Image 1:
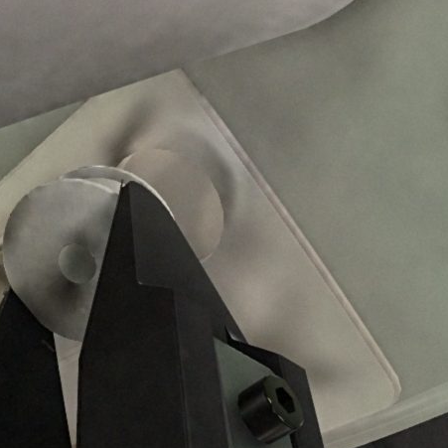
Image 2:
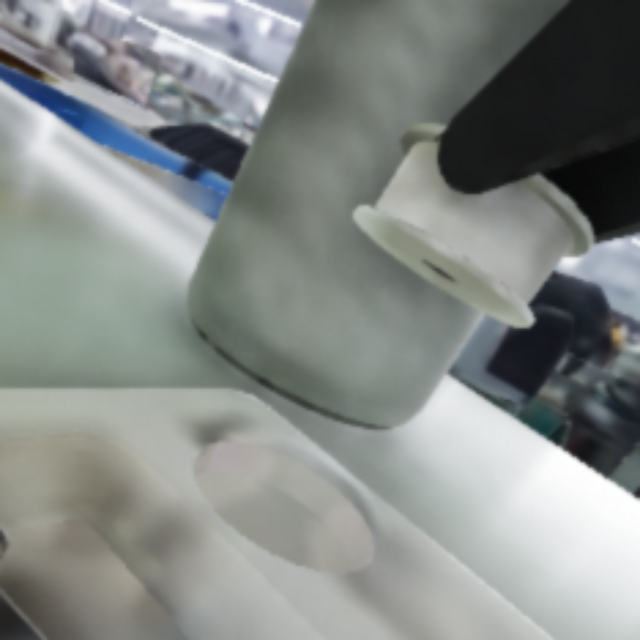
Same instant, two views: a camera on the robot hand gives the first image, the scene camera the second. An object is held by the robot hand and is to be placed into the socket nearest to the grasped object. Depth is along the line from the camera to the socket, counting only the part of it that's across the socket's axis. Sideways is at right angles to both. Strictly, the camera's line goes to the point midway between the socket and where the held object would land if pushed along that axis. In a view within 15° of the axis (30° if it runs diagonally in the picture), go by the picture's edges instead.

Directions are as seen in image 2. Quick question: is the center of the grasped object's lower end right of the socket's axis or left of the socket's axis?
Right

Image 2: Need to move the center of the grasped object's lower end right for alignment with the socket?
No

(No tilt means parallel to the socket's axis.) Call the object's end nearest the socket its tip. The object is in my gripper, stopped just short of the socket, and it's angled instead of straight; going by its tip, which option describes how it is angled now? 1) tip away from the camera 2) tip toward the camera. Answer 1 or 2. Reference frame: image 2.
2

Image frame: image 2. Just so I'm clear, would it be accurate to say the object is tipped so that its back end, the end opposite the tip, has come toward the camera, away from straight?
No

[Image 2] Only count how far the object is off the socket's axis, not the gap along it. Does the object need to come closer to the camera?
Yes.

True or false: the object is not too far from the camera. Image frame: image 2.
False

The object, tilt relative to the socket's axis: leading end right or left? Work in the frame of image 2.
Left

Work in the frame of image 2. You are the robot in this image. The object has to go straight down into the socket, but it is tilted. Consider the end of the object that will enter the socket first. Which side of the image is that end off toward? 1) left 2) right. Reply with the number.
1
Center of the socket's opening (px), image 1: (162, 211)
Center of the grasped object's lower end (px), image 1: (105, 243)
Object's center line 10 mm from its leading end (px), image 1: (78, 263)
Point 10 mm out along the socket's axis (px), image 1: (140, 229)
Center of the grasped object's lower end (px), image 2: (438, 272)
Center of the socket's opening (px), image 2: (285, 500)
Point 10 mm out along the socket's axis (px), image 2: (321, 441)
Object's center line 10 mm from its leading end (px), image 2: (491, 195)
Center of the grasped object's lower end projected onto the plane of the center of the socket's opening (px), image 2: (309, 481)
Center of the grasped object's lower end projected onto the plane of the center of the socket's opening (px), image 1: (187, 179)
